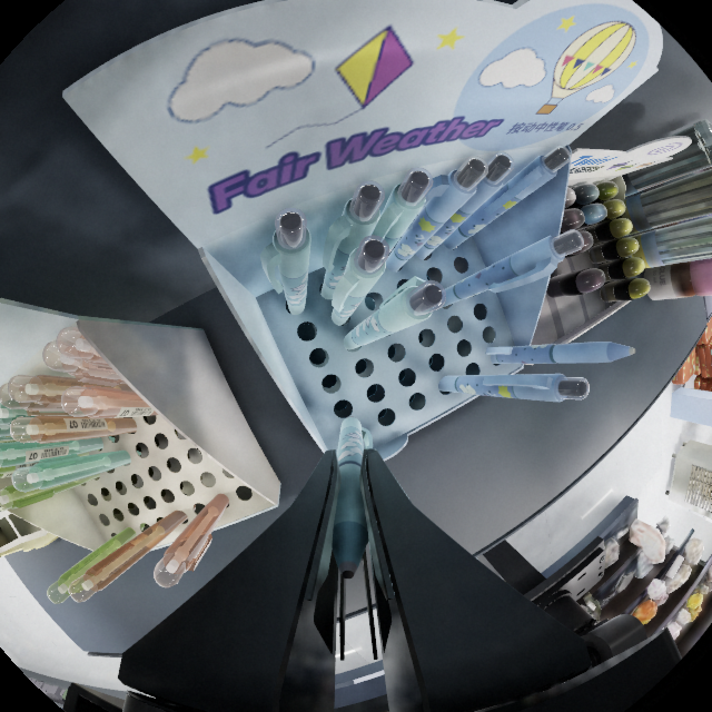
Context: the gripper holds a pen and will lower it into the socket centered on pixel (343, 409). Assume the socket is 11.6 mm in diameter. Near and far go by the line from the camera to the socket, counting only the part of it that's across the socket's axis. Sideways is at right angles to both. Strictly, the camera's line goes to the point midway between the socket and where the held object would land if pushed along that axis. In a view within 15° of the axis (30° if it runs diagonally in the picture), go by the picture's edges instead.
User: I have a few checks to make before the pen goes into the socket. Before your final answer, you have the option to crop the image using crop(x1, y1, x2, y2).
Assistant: crop(290, 360, 410, 480)
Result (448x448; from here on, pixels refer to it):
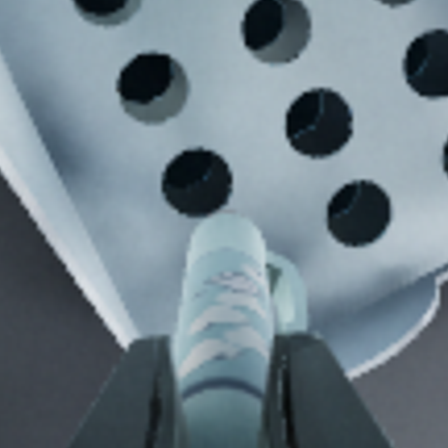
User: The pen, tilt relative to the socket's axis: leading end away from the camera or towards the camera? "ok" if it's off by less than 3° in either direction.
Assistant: away
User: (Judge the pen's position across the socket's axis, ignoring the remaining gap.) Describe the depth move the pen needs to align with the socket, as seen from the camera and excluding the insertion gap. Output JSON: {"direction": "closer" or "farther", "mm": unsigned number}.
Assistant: {"direction": "closer", "mm": 9.1}
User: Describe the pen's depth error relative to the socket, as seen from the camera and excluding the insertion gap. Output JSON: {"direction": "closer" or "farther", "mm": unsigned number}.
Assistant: {"direction": "farther", "mm": 9.1}
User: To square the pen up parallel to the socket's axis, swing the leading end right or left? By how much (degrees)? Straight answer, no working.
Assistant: 6° left
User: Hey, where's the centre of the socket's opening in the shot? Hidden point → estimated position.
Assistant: (197, 183)
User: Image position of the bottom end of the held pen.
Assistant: (227, 232)
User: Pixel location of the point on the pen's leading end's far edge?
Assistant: (238, 255)
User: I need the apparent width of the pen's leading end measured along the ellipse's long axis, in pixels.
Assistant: 51
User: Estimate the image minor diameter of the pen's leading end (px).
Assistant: 50
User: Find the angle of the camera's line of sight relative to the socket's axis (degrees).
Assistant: 14
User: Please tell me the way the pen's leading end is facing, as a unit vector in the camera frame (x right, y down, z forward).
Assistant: [-0.01, 0.00, 1.00]
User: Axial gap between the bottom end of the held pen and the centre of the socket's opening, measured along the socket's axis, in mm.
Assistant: Unclear when looking along the axis: about 0 to 6 mm. A look from the side would help.
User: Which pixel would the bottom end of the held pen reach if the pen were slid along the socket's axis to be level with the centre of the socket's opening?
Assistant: (225, 229)
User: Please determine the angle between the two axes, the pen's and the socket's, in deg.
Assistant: 9
